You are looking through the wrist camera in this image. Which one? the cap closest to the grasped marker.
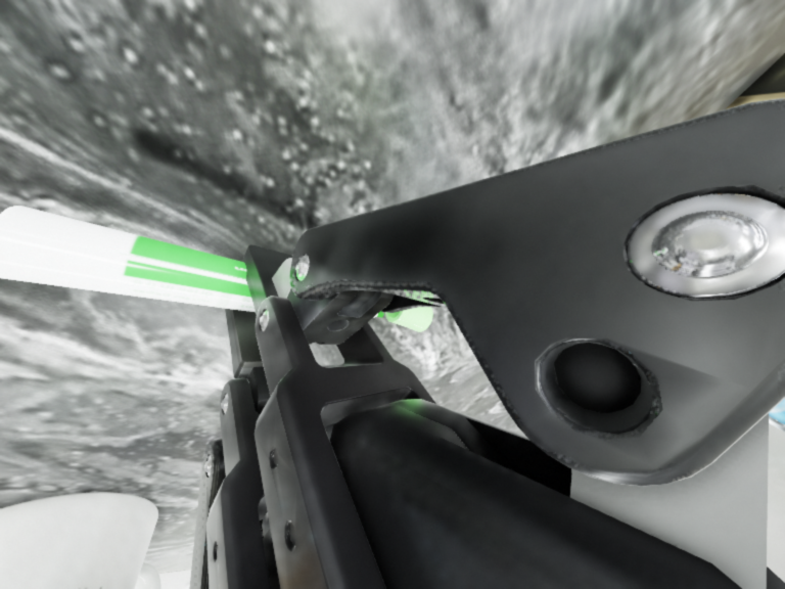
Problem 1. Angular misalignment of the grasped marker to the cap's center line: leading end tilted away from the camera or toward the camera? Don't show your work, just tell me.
away
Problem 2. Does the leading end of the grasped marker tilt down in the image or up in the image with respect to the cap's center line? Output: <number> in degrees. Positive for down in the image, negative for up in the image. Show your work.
Leading end at (382,314)
50 mm back along its center line: (294,297)
If it were straight, that would be at (292,285)
The difference has a component of 10.2 px down in the image
At about 2.34 px/mm, that's 10.2 / 2.34 = 4.4 mm
Its rear end leans asin(4.4 / 50) = 5° that way, so its leading end points up in the image
Final answer: -5
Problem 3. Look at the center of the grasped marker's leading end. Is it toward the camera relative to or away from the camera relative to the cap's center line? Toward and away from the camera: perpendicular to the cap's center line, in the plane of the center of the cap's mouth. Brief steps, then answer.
Leading end at (382,314), cap at (394,307)
Gap along the axis ≈ 5.4 mm
Pushed straight in, it lands at (389,316)
Its miss has a component of 1.5 px away from the camera
Scale that way ≈ 0.99 px/mm
Offset = 1.5 / 0.99 = 1.5 mm
Final answer: away
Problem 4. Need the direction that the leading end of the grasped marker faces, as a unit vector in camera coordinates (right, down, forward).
[0.70, 0.20, 0.69]
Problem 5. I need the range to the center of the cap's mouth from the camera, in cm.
13.4 cm
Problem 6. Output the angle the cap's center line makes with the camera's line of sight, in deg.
55 degrees
